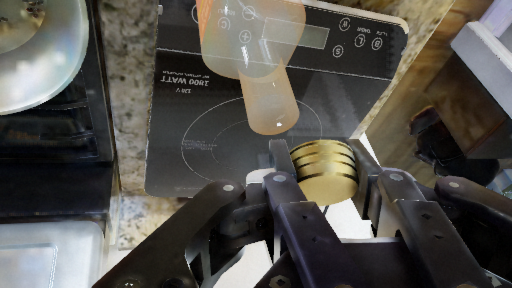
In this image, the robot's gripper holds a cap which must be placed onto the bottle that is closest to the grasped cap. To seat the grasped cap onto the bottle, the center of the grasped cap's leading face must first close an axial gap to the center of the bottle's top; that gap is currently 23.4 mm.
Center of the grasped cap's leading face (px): (318, 158)
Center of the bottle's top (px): (274, 118)
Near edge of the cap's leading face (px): (313, 140)
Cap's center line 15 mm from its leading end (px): (322, 188)
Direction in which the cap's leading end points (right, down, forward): [-0.03, -0.82, 0.57]
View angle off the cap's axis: 59°
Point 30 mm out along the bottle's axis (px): (287, 169)
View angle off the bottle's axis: 49°
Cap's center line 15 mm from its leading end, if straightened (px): (327, 187)
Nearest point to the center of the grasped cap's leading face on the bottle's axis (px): (284, 157)
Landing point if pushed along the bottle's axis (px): (305, 120)
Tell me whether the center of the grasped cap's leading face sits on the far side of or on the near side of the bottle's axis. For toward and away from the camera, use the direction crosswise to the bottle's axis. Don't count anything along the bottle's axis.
Far side
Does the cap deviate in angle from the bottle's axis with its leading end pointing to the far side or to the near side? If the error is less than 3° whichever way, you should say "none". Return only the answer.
none
